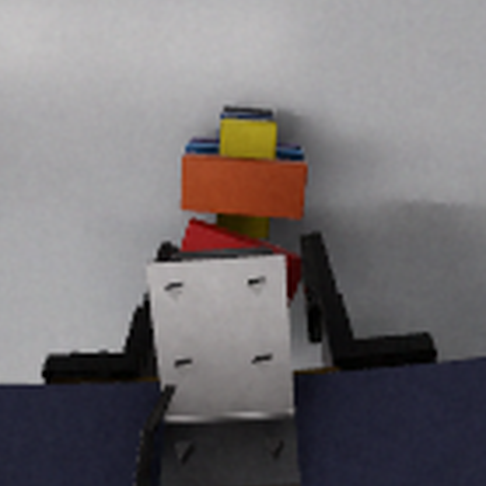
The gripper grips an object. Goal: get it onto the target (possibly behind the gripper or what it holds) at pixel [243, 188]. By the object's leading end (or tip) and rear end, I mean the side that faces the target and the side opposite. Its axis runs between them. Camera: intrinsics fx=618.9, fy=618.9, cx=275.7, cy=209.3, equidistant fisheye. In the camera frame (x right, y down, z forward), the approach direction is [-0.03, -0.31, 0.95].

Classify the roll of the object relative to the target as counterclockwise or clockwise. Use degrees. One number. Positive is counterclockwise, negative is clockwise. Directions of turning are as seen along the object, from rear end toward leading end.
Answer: -15

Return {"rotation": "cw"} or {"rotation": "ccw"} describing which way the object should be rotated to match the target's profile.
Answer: {"rotation": "ccw"}

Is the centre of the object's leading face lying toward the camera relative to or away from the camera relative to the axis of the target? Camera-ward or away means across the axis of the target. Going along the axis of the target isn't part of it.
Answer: away

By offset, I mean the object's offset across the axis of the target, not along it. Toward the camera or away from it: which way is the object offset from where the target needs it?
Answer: Away
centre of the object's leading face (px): (240, 260)
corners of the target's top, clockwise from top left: (181, 156), (308, 165), (303, 220), (179, 211)
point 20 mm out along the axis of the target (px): (241, 206)

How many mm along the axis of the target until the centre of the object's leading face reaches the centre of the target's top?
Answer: Can't tell exactly at this size: about 0 to 15 mm. A closer look would help.
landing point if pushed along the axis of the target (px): (240, 259)
